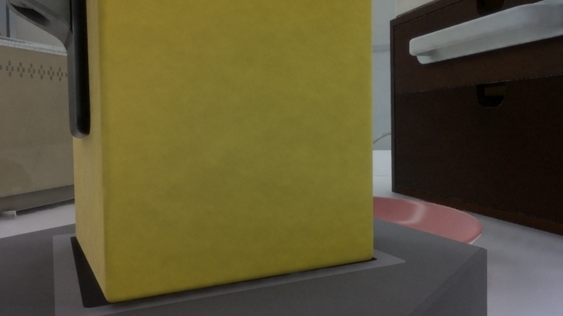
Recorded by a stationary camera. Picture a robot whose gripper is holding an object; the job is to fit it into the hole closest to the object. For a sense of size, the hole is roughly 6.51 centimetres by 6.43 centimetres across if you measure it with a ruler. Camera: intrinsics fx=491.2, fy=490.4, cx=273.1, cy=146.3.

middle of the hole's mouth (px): (206, 246)
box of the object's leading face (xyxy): [75, 218, 375, 305]
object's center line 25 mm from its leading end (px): (208, 152)
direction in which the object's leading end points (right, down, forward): [0.01, 1.00, 0.04]
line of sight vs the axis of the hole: 76°
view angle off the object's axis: 76°
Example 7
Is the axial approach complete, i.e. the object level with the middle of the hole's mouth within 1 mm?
yes
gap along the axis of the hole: 1 mm
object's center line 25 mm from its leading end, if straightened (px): (207, 152)
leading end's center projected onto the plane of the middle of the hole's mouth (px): (210, 250)
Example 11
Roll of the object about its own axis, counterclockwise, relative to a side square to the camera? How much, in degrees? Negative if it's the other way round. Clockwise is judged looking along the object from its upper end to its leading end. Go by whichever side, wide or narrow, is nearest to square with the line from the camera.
19
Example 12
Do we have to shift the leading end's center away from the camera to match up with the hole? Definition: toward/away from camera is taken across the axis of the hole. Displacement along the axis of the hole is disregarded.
yes
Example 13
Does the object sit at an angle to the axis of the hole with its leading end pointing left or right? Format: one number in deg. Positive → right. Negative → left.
-1
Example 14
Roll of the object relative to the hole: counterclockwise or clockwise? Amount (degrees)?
2° counterclockwise
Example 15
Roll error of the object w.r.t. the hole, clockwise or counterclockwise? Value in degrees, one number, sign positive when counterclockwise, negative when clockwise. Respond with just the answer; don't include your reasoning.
2
